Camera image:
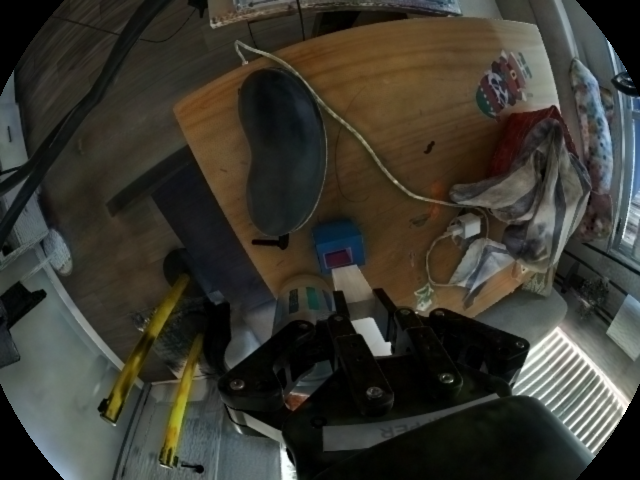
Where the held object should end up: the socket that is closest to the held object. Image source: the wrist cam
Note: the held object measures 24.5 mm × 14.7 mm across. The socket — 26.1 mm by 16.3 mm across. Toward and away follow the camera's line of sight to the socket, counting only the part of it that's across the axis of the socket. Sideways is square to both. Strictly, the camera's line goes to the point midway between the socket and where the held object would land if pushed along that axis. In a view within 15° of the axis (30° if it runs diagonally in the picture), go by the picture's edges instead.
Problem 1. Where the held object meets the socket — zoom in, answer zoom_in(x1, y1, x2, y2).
zoom_in(270, 220, 400, 350)
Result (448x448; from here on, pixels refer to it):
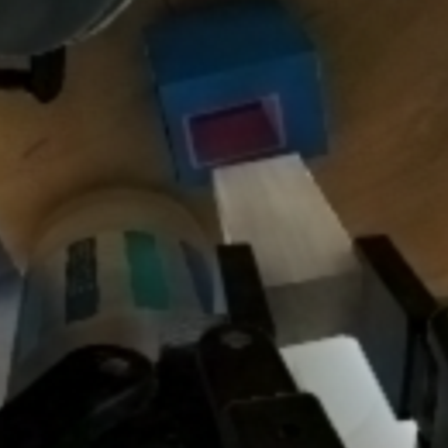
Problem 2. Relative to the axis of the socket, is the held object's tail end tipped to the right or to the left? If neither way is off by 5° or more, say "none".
none
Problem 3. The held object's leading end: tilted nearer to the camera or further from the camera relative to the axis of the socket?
Further
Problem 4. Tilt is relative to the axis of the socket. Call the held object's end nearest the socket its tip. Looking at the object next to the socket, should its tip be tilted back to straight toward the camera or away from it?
Its tip should be tilted back toward the camera.
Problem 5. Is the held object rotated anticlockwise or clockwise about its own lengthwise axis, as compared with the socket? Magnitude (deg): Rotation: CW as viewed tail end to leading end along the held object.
Clockwise, 3°
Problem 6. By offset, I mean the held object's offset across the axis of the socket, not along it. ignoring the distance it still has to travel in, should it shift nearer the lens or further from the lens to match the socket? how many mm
nearer the lens, 8 mm
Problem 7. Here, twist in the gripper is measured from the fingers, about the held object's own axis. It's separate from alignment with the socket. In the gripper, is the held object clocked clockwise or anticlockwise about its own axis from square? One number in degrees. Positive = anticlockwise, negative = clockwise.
8
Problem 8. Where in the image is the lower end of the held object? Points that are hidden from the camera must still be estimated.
(258, 185)
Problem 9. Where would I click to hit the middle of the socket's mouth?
(235, 131)
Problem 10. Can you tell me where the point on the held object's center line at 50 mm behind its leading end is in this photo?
(288, 259)
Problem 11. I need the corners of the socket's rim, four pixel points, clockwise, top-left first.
(186, 117), (273, 97), (281, 144), (197, 165)
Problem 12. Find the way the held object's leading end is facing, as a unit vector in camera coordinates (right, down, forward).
[-0.04, -0.20, 0.98]
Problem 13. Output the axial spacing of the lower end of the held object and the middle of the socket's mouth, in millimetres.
19 mm
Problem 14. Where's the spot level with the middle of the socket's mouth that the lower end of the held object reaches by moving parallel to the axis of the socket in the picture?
(244, 152)
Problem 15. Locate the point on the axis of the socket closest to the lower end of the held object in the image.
(248, 163)
